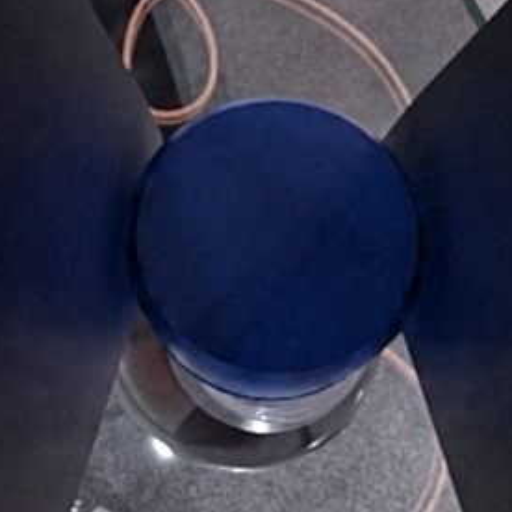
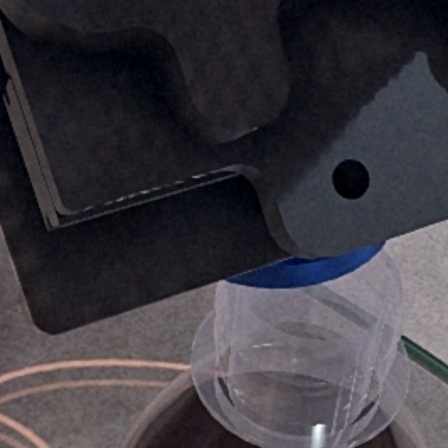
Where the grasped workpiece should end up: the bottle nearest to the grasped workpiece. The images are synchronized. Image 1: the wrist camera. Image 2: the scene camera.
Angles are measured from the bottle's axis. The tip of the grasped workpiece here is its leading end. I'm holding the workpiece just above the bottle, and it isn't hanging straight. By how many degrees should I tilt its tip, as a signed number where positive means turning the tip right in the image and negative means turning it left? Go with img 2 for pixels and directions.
-8°

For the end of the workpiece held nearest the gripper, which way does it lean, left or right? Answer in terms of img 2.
left

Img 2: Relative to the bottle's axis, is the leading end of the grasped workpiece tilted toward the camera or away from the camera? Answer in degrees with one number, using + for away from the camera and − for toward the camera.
-4

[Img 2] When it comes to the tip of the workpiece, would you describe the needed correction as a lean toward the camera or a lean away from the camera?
Away

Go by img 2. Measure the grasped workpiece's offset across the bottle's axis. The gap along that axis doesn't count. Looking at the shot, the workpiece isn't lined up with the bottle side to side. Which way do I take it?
Right

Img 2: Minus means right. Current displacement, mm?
6.1 mm

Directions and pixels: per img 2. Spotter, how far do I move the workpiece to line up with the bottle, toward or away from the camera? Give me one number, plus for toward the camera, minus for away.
+3.4 mm

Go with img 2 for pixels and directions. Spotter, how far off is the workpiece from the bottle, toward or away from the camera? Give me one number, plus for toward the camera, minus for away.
-3.4 mm

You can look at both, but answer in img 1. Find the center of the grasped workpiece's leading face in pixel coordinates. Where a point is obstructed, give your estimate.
[267, 270]

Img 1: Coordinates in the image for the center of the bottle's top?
[283, 322]

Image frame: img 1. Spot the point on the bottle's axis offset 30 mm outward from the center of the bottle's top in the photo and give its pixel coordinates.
[330, 319]

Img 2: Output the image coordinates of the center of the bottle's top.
[314, 281]

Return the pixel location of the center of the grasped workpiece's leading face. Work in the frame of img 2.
[280, 212]

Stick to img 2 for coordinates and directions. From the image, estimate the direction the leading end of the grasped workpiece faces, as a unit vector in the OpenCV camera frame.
[-0.01, 0.75, 0.67]

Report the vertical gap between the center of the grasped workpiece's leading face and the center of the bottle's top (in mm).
8.8 mm

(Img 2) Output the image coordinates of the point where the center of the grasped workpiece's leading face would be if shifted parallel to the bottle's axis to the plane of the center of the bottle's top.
[274, 258]

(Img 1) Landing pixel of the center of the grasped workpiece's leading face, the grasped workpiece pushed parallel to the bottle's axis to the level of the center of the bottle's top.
[259, 276]

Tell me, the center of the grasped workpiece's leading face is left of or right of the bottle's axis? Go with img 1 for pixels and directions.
Left

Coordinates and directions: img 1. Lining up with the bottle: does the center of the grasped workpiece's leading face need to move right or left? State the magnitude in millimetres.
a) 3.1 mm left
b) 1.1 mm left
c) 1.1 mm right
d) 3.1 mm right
d

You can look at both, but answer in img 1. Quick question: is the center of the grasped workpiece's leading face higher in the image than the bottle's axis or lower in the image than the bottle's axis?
Higher

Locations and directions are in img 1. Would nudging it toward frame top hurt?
Yes
